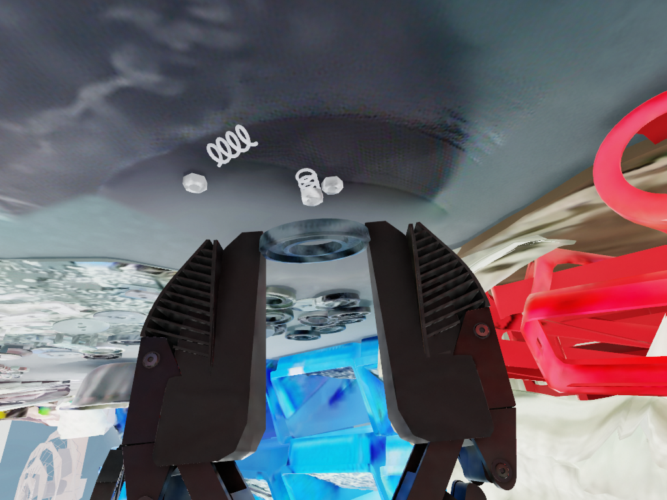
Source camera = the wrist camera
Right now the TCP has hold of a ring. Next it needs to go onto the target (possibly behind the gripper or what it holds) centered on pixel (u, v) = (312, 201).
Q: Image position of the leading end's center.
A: (314, 237)
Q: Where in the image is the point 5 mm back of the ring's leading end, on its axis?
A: (315, 248)
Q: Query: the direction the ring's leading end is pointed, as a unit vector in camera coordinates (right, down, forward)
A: [-0.10, -0.96, 0.25]
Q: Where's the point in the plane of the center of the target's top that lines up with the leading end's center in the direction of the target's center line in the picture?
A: (312, 204)
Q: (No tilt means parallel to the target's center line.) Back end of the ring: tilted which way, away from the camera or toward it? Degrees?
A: Away from the camera, 10°
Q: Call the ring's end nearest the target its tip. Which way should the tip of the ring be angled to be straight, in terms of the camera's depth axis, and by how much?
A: Away from the camera, 10°
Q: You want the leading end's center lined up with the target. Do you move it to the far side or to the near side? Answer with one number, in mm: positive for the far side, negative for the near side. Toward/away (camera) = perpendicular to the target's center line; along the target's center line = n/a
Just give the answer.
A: -2
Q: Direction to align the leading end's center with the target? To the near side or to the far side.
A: near side
